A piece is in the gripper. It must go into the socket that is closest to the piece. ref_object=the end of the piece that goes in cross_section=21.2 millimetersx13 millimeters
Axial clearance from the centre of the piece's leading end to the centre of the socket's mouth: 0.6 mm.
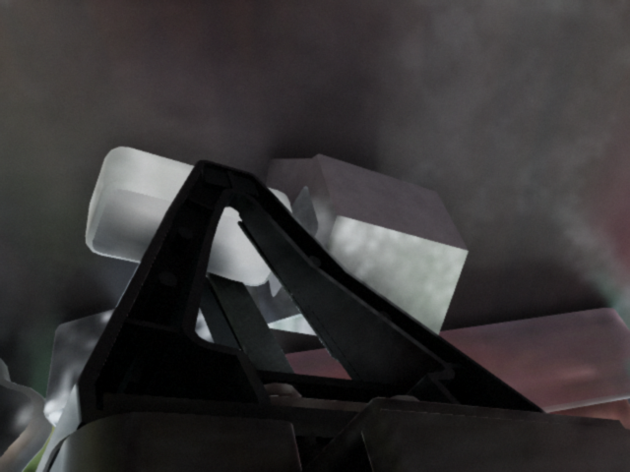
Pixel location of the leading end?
[279, 242]
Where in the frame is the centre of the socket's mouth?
[289, 241]
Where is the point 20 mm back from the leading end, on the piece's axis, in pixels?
[199, 223]
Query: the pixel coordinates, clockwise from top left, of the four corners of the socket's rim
[306, 182], [319, 228], [272, 299], [263, 252]
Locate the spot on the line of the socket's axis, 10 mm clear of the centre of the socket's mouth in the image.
[249, 232]
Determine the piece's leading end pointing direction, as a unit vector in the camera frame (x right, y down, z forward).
[0.87, 0.22, 0.45]
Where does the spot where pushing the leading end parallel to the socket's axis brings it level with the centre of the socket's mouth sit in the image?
[281, 243]
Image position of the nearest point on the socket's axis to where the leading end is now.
[287, 241]
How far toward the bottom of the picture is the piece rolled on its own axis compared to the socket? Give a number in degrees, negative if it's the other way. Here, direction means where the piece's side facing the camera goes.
1.1
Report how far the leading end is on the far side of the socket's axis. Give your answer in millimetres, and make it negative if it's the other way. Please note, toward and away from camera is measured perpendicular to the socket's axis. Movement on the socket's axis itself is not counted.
4
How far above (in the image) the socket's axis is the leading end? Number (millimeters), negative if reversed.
-1
